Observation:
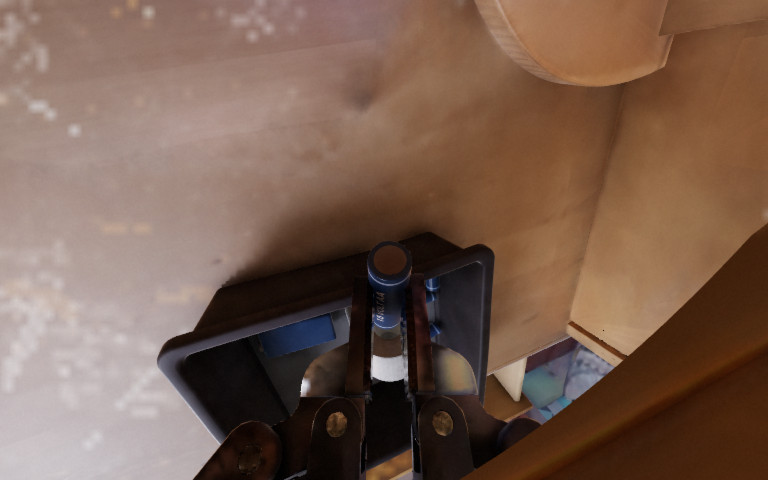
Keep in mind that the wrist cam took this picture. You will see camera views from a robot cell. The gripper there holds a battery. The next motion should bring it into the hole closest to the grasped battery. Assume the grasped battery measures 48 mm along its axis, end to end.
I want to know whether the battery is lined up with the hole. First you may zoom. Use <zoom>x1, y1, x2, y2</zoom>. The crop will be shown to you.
<zoom>300, 210, 500, 410</zoom>
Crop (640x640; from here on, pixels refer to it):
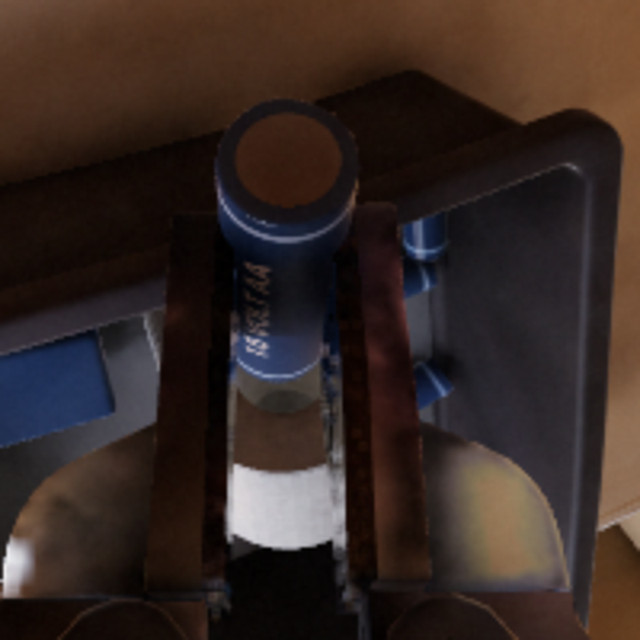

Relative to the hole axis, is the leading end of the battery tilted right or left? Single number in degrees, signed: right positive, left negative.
-2.7

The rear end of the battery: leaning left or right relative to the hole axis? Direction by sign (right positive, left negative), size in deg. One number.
2.7

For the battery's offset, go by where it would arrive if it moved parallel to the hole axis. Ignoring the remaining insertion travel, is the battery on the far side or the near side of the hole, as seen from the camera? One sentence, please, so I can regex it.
It is on the near side.

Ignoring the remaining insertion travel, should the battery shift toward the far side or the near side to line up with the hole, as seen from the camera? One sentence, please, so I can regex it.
It should shift toward the far side.

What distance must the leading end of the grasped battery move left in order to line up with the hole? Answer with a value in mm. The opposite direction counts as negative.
-0.5

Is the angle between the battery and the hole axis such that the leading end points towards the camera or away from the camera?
Away

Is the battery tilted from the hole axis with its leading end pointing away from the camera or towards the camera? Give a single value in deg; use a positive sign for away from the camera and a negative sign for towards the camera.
10.8

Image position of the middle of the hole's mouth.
[281, 364]

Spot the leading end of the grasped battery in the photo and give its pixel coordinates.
[275, 333]

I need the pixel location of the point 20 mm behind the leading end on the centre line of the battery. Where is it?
[278, 274]

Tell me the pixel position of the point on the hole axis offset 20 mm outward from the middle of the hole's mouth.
[275, 289]

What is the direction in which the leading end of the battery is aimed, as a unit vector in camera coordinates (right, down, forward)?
[-0.01, 0.59, 0.81]

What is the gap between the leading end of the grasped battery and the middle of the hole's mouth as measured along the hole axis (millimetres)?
13.4

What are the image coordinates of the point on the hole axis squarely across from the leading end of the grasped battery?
[277, 316]
